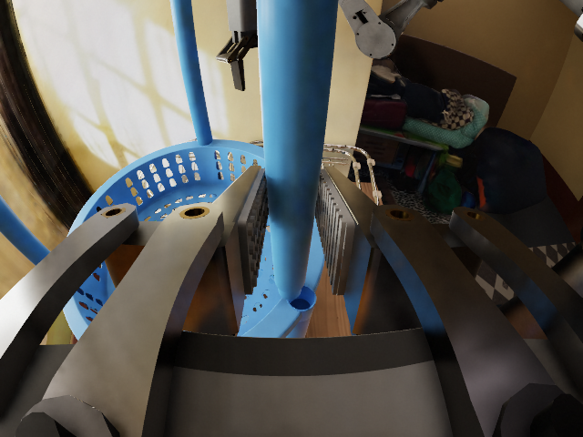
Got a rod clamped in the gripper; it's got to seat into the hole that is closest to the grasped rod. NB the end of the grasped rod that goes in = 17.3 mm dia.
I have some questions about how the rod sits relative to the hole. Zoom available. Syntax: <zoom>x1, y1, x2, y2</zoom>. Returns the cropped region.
<zoom>230, 220, 330, 320</zoom>
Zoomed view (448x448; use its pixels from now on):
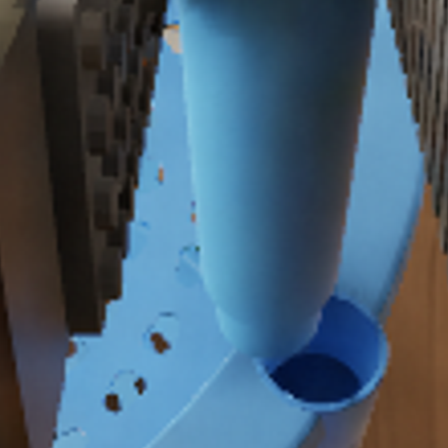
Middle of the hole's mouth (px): [320, 349]
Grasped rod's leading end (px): [268, 313]
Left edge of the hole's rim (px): [262, 344]
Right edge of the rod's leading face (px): [319, 317]
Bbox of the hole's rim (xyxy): [262, 296, 378, 403]
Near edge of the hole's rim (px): [317, 403]
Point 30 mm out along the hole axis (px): [331, 272]
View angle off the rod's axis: 24°
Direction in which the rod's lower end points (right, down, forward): [-0.02, 0.64, 0.77]
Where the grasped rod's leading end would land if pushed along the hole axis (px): [268, 318]
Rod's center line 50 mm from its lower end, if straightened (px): [272, 159]
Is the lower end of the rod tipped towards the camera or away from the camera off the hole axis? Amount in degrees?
0°
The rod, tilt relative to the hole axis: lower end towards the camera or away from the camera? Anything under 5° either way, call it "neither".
neither
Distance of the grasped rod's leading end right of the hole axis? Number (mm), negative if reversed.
-9.2
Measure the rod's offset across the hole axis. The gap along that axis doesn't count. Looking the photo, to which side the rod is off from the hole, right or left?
Left
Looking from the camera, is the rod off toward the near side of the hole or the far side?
Far side
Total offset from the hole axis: 10.4 mm
